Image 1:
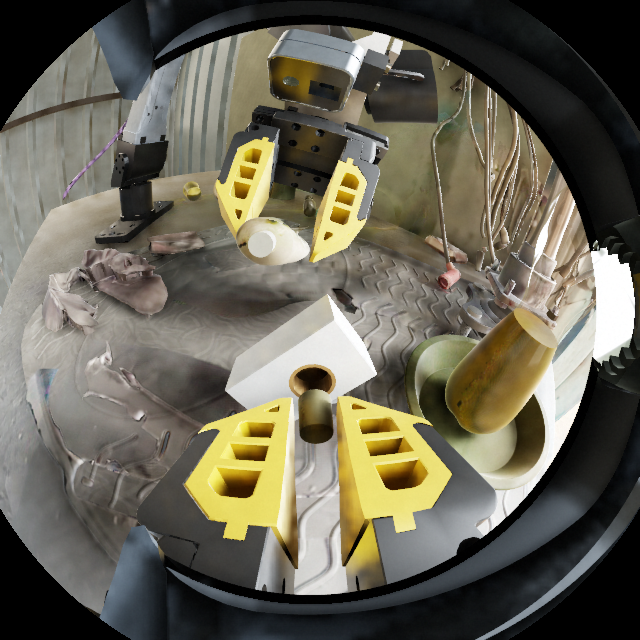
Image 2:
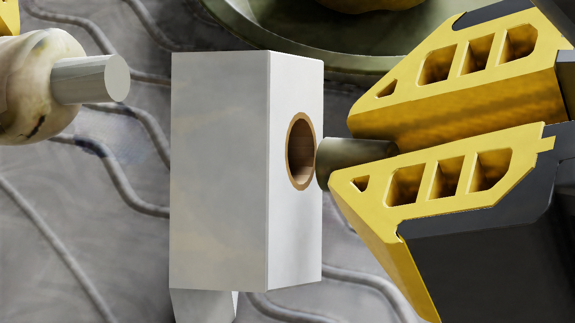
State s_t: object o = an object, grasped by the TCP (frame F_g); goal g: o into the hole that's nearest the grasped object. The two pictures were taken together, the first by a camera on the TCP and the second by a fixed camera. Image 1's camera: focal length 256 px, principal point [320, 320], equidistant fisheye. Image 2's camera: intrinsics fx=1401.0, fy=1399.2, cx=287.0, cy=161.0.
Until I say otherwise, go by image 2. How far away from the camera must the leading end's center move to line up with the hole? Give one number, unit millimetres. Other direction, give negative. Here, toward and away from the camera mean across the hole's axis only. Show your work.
Image 2: leading end at [325, 164], hole at [301, 151]
Image 1: leading end at [314, 401], hole at [312, 383]
Let g be the gap along the axis, d the offset away from image 2's camera, and s the offset downward in image 2
s ≈ 3.2 mm
In image 2 it looks 6.0 mm out along the axis: 0.91 g + 0.41 d = 6.0
In image 1 it looks 0.4 mm across the axis (right is positive): 0.55 d - 0.83 s = 0.4
Solving: g = 4.1 mm, d = 5.6 mm
=> -5.6

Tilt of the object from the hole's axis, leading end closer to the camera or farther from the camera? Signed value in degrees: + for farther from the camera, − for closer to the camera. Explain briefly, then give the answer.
If it were straight, the object would be seen about 67° from end-on
It's seen about 66° from end-on
Its tail end leans 67 - 66 = 1° closer to the camera, so its leading end points farther from the camera
=> 1

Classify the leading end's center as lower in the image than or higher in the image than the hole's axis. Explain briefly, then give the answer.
Leading end at [325, 164], hole at [301, 151]
Gap along the axis ≈ 4.2 mm
Pushed straight in, it lands at [310, 164]
Its miss has a component of 13.0 px down in the image
Scale that way ≈ 4.01 px/mm
Offset = 13.0 / 4.01 = 3.2 mm
=> Lower
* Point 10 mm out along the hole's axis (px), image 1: [313, 399]
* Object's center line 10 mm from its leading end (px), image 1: [315, 418]
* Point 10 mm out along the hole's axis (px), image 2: [338, 151]
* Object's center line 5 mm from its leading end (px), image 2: [343, 165]
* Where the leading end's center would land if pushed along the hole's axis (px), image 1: [314, 394]

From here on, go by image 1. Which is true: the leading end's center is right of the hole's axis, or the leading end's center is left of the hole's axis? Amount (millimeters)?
0.3 mm right
